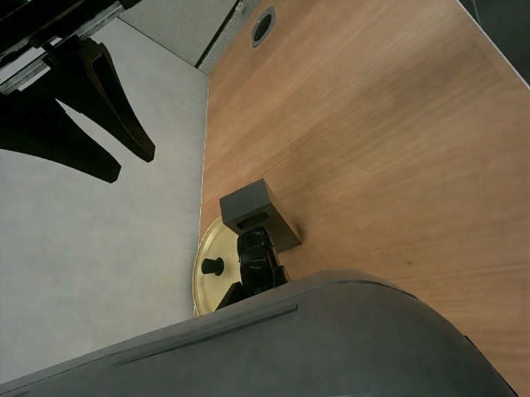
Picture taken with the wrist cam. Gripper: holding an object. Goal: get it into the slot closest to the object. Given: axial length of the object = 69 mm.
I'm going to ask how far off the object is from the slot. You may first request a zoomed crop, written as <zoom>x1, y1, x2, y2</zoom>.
<zoom>170, 190, 300, 320</zoom>
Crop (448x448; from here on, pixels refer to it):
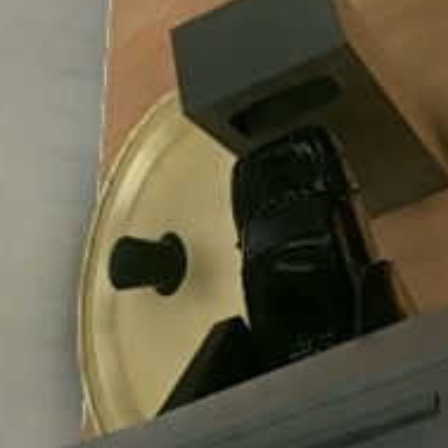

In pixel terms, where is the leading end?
(279, 140)

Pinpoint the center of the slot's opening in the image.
(285, 106)

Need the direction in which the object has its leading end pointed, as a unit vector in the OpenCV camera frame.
[-0.25, -0.78, 0.58]

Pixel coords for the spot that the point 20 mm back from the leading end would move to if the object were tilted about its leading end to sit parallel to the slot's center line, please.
(297, 216)

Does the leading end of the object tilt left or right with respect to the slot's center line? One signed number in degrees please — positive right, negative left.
-1

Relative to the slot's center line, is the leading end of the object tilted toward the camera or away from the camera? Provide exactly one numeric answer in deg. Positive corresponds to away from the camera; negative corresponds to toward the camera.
-1
